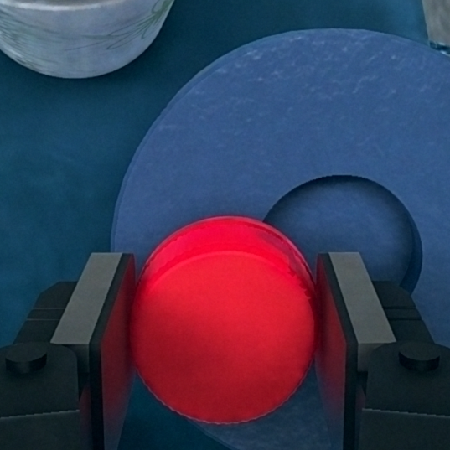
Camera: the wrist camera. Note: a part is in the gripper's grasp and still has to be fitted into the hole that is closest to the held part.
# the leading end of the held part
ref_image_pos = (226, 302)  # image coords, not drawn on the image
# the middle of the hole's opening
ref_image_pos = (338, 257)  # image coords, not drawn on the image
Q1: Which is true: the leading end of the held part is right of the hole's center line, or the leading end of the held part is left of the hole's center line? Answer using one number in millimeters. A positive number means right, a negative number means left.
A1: -21.9
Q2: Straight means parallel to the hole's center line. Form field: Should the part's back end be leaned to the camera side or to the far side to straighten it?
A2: The back end should be leaned 2.8° to the camera side.
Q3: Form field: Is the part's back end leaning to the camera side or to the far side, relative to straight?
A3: The back end leans 2.8° to the far side.
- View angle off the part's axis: 20.0 deg
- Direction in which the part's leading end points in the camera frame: [-0.01, -0.16, 0.99]
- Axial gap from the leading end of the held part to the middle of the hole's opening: 17.5 mm
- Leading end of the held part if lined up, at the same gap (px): (350, 282)
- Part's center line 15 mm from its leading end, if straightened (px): (226, 330)
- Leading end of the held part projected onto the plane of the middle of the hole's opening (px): (226, 276)
